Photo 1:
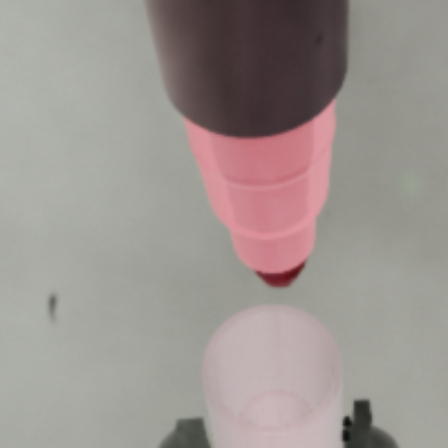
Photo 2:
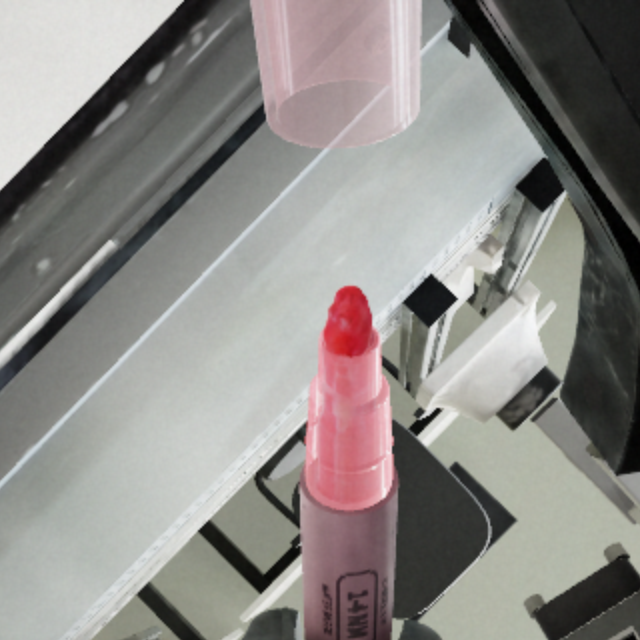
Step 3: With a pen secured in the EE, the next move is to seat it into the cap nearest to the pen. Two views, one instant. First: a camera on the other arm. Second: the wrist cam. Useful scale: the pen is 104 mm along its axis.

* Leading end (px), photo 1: (282, 279)
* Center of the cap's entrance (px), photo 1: (271, 367)
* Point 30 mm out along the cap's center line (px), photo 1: (256, 200)
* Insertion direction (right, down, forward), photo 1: [0.05, 0.45, 0.89]
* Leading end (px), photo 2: (351, 288)
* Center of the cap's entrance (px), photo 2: (342, 110)
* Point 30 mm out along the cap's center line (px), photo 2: (359, 385)
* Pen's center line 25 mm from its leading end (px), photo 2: (350, 471)
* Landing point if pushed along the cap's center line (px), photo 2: (340, 120)
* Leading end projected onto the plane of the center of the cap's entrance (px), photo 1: (287, 360)
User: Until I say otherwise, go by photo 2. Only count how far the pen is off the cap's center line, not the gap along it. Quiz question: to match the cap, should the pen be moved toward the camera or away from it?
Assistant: Away from it
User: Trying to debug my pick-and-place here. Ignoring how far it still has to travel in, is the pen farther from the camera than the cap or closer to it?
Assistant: Closer
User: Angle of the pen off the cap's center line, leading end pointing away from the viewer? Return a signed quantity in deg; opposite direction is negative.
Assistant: -1
